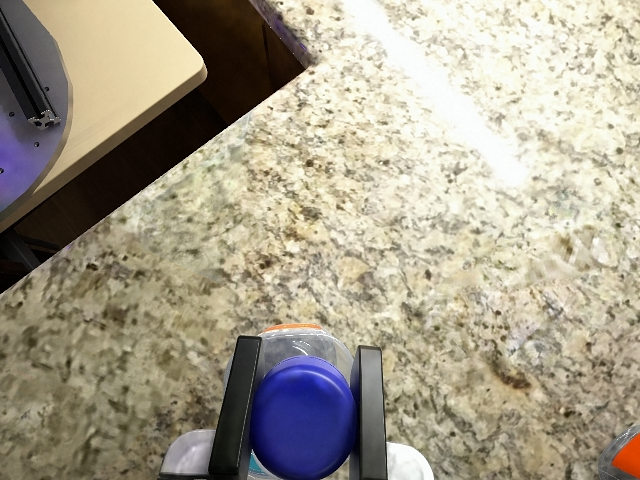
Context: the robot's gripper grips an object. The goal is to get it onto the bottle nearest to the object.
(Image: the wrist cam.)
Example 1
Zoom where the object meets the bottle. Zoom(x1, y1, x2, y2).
zoom(170, 240, 410, 480)
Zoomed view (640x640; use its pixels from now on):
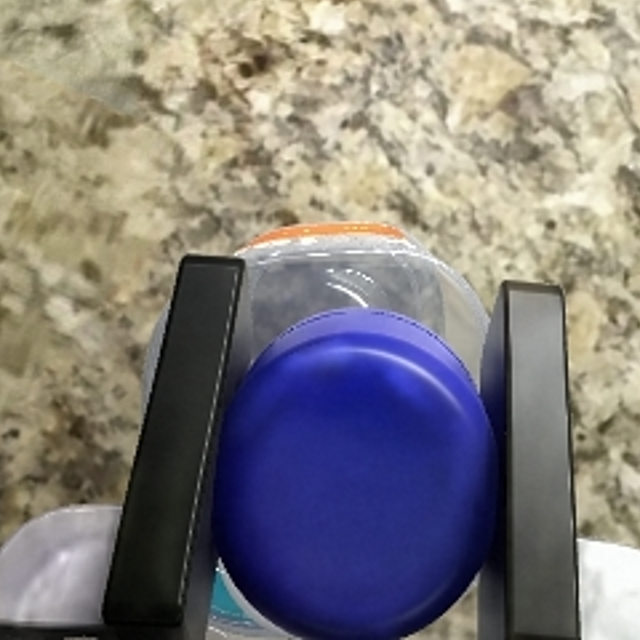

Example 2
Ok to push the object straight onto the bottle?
No. Shift the object 5.1 mm to the left and 12.3 mm toward the bottom of the picture. Then push it straight on.

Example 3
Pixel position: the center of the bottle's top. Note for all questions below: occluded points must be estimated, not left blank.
(315, 531)

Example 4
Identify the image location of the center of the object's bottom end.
(357, 440)

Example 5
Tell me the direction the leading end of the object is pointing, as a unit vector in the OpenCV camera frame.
[-0.02, 0.17, 0.99]

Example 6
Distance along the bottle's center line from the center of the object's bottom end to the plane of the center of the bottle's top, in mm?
7.1 mm

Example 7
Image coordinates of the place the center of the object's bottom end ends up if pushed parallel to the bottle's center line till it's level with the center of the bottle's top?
(357, 427)

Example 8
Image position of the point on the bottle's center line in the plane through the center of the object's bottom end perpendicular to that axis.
(313, 551)
